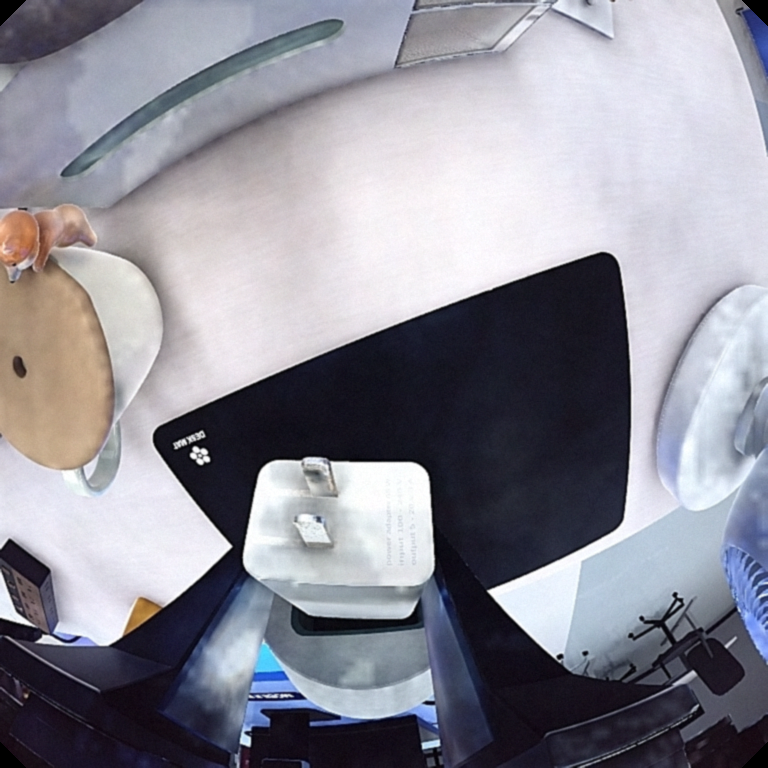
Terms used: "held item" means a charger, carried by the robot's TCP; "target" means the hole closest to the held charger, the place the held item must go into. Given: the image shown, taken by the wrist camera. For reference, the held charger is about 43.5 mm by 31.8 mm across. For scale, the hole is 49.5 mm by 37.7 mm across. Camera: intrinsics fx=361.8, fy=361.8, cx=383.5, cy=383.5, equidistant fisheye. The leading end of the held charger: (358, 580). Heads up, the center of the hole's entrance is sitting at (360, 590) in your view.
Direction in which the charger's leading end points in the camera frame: [0.01, 0.69, 0.73]

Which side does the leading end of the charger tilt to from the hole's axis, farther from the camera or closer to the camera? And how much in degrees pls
Farther, 23.2 degrees

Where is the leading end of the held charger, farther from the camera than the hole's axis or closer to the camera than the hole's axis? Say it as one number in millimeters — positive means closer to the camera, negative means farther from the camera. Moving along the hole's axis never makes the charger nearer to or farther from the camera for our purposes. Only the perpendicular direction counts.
0
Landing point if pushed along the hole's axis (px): (359, 589)
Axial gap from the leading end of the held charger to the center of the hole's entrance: 7 mm
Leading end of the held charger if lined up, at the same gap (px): (359, 580)

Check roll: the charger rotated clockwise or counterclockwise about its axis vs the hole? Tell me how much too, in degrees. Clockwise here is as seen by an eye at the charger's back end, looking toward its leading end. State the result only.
Clockwise, 5.8 degrees

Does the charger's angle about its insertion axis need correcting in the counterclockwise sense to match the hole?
Yes.
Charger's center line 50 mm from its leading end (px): (345, 540)
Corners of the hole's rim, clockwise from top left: (303, 558), (414, 550), (429, 622), (297, 631)
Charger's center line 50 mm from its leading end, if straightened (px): (346, 483)
